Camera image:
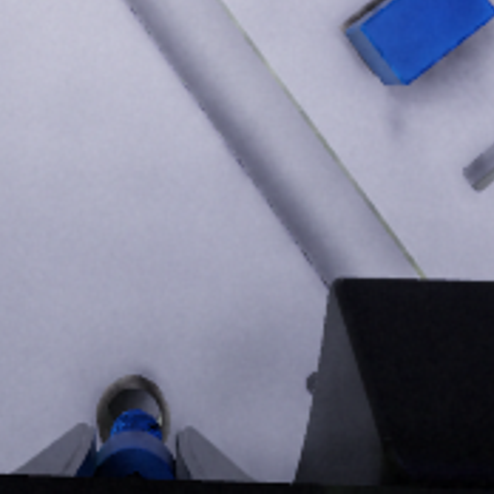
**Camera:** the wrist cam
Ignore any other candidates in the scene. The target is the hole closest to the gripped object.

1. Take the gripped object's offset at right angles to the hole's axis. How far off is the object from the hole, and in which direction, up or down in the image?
1.6 mm up
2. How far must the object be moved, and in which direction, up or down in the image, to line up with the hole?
1.6 mm down
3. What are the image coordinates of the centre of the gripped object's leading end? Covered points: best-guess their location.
x=136, y=438
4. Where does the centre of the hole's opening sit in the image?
x=133, y=419
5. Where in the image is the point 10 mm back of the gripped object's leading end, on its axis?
x=134, y=459
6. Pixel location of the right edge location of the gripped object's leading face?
x=163, y=439
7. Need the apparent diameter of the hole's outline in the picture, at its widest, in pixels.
64 px
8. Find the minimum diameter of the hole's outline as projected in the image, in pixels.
55 px
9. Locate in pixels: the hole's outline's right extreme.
x=161, y=419
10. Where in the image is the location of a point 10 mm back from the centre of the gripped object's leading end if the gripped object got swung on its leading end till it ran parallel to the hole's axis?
x=134, y=460
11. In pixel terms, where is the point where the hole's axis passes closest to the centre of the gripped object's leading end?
x=130, y=450
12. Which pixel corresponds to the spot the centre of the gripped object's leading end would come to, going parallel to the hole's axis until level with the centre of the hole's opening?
x=138, y=408
